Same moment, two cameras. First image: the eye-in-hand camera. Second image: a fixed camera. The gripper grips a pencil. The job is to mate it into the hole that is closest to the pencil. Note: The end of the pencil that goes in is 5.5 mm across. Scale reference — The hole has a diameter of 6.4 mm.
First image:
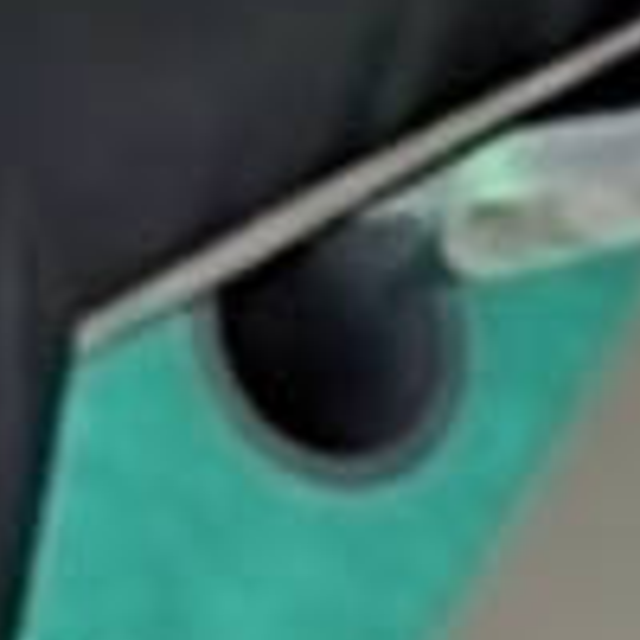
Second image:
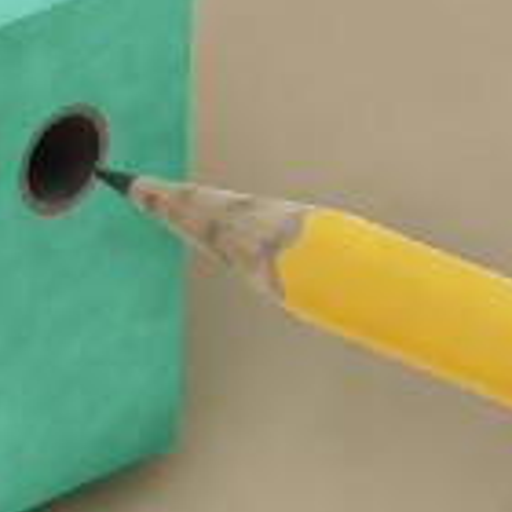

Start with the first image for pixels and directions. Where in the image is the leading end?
(391, 288)
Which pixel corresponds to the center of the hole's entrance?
(330, 327)
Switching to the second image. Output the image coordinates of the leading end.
(96, 172)
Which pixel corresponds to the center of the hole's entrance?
(63, 159)
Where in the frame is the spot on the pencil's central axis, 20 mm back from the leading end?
(318, 264)
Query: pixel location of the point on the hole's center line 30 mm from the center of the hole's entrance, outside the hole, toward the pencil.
(388, 339)
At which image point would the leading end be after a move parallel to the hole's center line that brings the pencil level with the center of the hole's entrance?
(65, 155)
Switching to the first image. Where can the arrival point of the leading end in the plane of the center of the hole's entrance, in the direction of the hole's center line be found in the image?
(319, 330)
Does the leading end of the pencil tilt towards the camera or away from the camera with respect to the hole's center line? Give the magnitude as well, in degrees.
5 deg away
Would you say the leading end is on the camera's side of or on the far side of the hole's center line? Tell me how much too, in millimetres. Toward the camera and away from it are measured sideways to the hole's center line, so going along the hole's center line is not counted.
0 mm
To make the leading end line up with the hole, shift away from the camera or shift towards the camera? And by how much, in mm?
0 mm
